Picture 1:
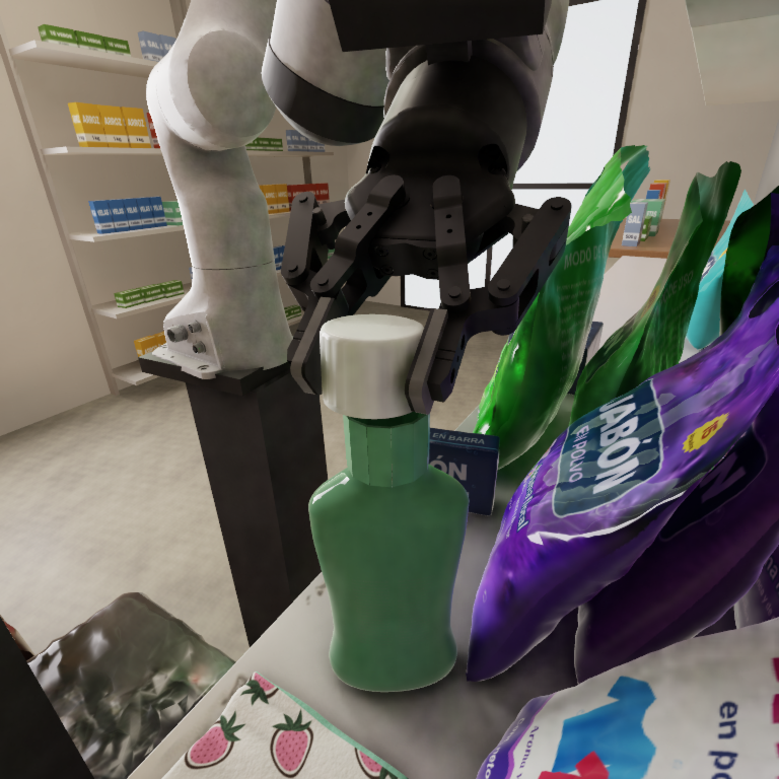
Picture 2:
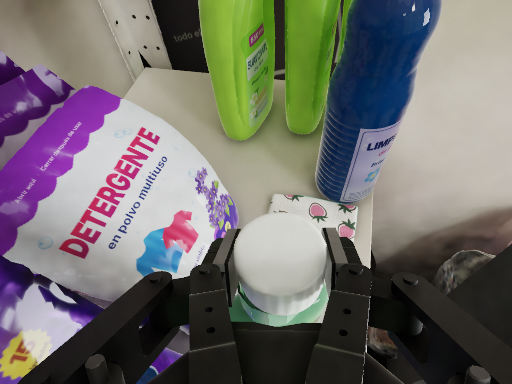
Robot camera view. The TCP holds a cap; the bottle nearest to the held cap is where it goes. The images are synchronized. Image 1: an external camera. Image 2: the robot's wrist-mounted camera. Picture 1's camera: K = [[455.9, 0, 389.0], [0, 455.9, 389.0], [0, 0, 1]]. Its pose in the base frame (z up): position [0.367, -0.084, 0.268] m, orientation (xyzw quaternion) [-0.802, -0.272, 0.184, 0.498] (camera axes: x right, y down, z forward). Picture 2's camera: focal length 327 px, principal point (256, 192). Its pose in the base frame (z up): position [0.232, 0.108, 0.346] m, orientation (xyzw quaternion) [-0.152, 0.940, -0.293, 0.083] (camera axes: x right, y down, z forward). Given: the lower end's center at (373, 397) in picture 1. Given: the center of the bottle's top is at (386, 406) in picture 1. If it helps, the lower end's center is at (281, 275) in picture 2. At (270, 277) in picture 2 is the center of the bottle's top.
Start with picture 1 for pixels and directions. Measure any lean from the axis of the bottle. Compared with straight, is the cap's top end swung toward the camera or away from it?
The top end is swung away from the camera.

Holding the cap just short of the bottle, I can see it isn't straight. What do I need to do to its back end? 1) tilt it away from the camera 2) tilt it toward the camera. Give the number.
2

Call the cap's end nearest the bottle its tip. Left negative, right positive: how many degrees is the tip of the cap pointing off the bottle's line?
-2°

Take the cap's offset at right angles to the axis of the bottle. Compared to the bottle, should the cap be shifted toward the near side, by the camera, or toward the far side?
Toward the near side, 2 mm.

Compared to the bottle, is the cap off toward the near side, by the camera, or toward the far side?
Toward the far side, 2 mm.
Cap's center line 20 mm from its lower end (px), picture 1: (373, 353)
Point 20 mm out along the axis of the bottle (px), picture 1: (385, 363)
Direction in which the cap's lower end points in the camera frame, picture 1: [-0.01, 0.92, 0.40]
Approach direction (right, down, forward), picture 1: [0.02, 0.90, 0.43]
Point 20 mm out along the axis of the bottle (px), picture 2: (268, 262)
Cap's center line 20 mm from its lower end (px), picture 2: (280, 261)
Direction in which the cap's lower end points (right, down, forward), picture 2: [0.09, 0.54, 0.84]
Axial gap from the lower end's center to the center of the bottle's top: 3 mm
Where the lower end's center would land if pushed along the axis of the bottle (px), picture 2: (281, 277)
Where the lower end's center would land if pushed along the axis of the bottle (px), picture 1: (373, 404)
